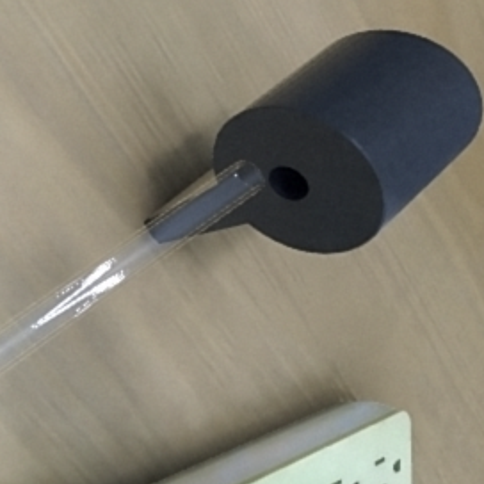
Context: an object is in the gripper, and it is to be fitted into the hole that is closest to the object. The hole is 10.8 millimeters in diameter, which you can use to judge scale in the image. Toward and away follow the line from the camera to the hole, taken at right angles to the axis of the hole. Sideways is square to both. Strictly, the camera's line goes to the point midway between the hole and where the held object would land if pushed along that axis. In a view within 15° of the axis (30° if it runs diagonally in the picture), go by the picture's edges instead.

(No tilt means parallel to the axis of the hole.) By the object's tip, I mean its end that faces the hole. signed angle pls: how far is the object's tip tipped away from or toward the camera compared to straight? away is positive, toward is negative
-6°

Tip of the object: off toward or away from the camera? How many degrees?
Toward, 6°

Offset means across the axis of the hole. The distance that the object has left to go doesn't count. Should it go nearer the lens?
Yes

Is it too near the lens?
No

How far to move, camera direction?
1.9 mm toward the camera.

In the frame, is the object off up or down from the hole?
up
